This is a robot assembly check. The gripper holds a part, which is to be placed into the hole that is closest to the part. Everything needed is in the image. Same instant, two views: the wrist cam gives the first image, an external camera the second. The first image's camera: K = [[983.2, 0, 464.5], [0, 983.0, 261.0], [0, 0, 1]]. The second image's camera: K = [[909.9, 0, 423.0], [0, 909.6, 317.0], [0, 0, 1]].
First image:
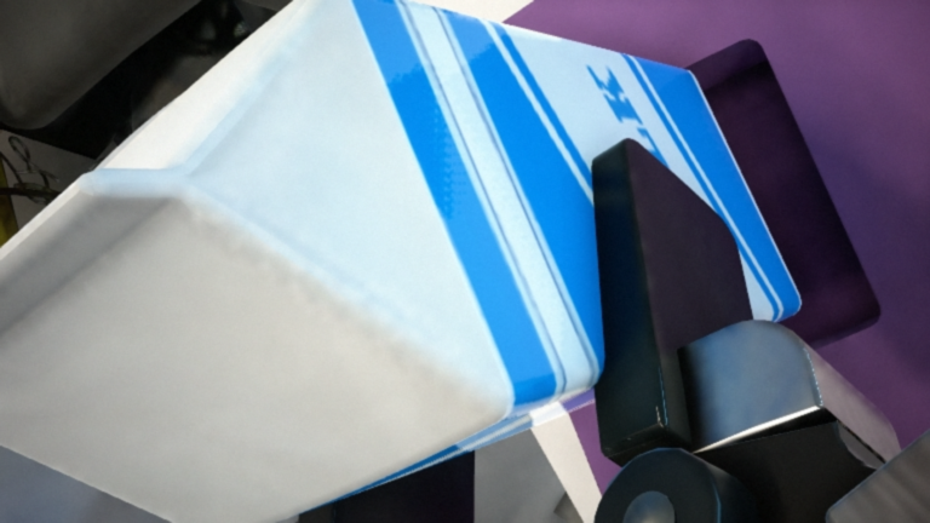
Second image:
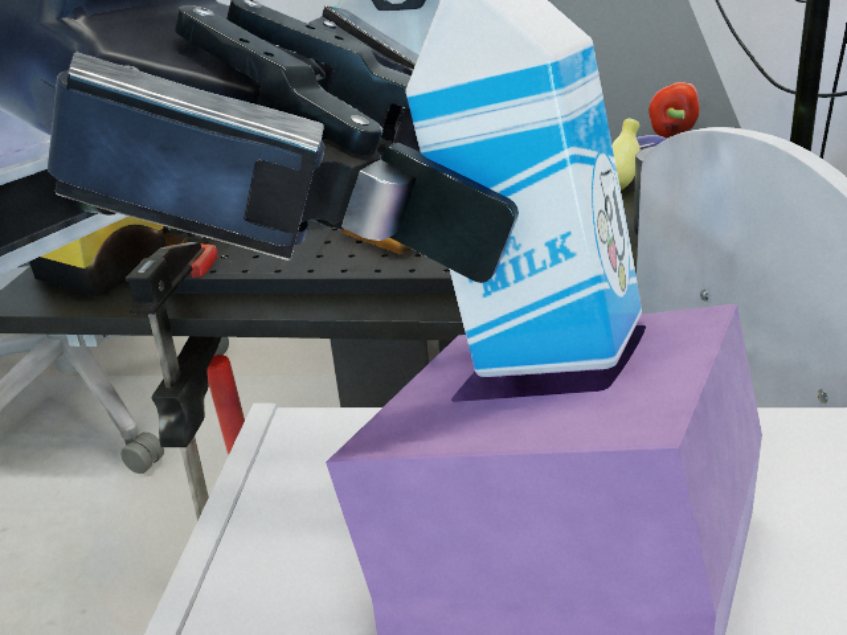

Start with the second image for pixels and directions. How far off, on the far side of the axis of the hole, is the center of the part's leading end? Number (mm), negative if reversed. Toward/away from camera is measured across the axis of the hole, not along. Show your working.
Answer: The second image: leading end at [562, 346], hole at [551, 361]
The first image: leading end at [640, 240], hole at [682, 235]
Let g be the gap along the axis, d the offset away from the second image's camera, and s the offset to the right in the second image
s ≈ 3.9 mm
In the second image it looks 3.3 mm out along the axis: 0.94 g + 0.34 d = 3.3
In the first image it looks 6.2 mm out along the axis: 0.39 g + 0.76 d + 0.53 s = 6.2
Solving: g = 1.9 mm, d = 4.5 mm
Final answer: 4.5
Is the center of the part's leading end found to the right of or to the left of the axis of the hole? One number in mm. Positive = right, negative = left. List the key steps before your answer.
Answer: Leading end at [562, 346], hole at [551, 361]
Gap along the axis ≈ 1.9 mm
Pushed straight in, it lands at [563, 352]
Its miss has a component of 14.2 px right
Scale that way ≈ 3.67 px/mm
Offset = 14.2 / 3.67 = 3.9 mm
Final answer: 3.9
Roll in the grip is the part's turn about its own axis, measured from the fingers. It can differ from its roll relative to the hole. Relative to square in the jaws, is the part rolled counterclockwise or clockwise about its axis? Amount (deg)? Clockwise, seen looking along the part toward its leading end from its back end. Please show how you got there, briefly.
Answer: Across its leading end, its midline runs from [498, 351] to [630, 341]
Square in the fingers, that would run from [497, 352] to [631, 340]
So it's rolled about 1° clockwise
Final answer: clockwise, 1 deg
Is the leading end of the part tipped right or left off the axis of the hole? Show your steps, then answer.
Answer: Leading end at [562, 346]
50 mm back along its center line: [524, 171]
If it were straight, that would be at [518, 171]
The difference has a component of 6.1 px right
At about 3.87 px/mm, that's 6.1 / 3.87 = 1.6 mm
Its back end leans asin(1.6 / 50) = 2° that way, so its leading end points left
Final answer: left
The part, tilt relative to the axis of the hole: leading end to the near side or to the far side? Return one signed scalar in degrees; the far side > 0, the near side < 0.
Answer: 1
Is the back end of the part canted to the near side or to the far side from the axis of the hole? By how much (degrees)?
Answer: near side, 1 deg
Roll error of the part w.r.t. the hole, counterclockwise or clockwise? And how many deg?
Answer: counterclockwise, 2 deg
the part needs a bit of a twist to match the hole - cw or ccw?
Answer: cw
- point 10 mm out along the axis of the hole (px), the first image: [655, 241]
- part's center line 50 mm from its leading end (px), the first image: [448, 260]
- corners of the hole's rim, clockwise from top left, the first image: [514, 162], [753, 27], [889, 326], [619, 419]
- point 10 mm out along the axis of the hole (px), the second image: [542, 327]
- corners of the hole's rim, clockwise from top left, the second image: [504, 339], [651, 323], [610, 390], [445, 402]
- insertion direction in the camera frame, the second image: [0.27, 0.93, 0.26]
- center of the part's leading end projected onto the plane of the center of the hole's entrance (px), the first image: [645, 239]
